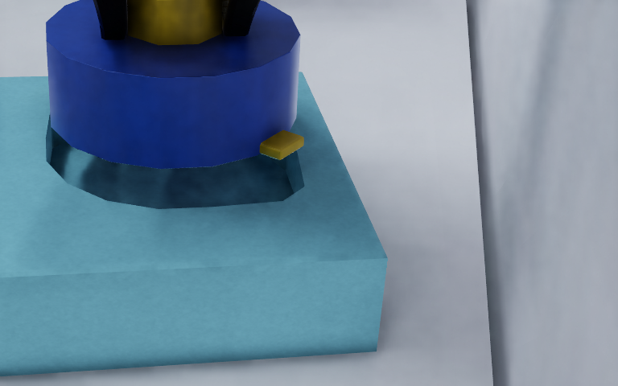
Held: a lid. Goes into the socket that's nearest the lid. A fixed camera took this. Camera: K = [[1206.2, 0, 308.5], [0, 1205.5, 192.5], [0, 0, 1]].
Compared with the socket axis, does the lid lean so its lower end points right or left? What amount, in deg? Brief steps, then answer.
Lower end at x=173, y=112
30 mm back along its center line: x=173, y=15
If it were straight, that would be at x=175, y=16
The difference has a component of 1.6 px left
At about 3.59 px/mm, that's 1.6 / 3.59 = 0.4 mm
Its top leans asin(0.4 / 30) = 1° that way, so its lower end points right
=> right, 1°
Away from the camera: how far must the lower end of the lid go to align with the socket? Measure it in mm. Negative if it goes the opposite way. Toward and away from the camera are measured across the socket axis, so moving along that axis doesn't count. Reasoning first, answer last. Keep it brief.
Lower end at x=173, y=112, socket at x=172, y=145
Gap along the axis ≈ 8.0 mm
Pushed straight in, it lands at x=173, y=137
Its miss has a component of 8.1 px away from the camera
Scale that way ≈ 1.57 px/mm
Offset = 8.1 / 1.57 = 5.2 mm
=> -5.2
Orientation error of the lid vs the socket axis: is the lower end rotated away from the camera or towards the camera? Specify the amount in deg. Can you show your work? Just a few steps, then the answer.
If it were straight, the lid would be seen about 64° from end-on
It's seen about 65° from end-on
Its top leans 65 - 64 = 1° away from the camera, so its lower end points towards the camera
=> towards, 1°
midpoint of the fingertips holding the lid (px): x=172, y=13
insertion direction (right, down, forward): [-0.07, 0.87, 0.49]
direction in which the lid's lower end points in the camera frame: [-0.05, 0.88, 0.48]
